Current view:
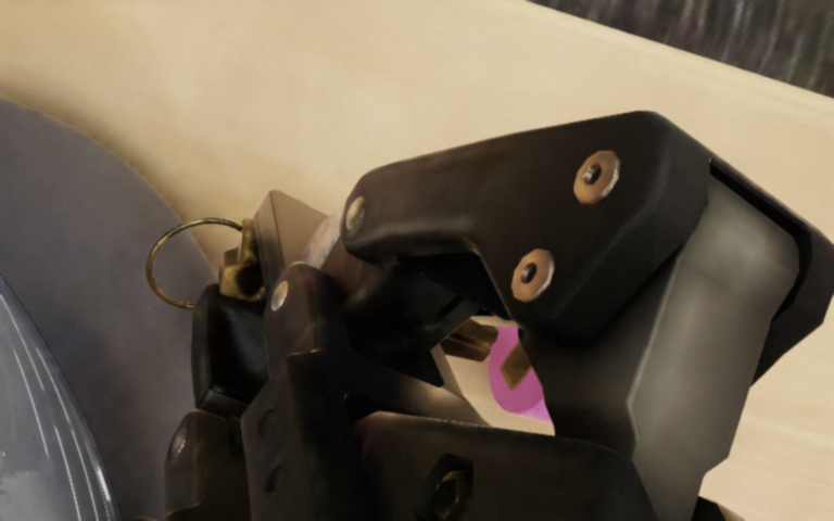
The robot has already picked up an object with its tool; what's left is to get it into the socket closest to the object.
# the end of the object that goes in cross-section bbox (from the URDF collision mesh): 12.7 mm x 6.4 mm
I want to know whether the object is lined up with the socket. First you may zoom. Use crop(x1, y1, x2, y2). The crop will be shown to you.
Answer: crop(400, 300, 570, 470)
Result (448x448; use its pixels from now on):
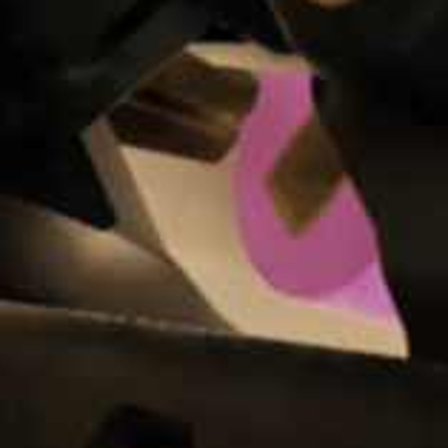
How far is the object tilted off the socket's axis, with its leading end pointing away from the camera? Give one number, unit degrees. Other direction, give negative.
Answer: -1
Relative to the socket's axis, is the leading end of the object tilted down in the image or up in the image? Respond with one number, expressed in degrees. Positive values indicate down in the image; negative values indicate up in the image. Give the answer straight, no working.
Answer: 0
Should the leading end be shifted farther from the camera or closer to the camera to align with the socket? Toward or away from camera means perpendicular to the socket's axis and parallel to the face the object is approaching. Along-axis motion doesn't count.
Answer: closer
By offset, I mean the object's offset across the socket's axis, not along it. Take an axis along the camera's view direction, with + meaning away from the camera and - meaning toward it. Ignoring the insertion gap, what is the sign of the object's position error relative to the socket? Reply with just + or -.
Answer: +
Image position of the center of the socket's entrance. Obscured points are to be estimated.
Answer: [329, 143]
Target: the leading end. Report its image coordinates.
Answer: [237, 111]
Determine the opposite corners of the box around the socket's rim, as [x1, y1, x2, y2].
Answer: [275, 60, 384, 223]
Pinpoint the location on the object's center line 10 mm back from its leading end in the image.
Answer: [146, 81]
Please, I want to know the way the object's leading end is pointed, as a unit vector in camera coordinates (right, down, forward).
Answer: [0.83, 0.31, 0.46]
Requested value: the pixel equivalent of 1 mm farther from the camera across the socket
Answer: 6.7
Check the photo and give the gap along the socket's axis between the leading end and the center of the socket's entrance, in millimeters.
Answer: 9 mm
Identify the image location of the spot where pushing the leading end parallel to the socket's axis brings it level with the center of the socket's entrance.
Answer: [314, 136]
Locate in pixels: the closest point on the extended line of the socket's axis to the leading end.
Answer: [252, 118]
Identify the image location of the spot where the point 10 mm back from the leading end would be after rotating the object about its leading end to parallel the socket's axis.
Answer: [147, 82]
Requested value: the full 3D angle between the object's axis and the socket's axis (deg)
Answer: 1°
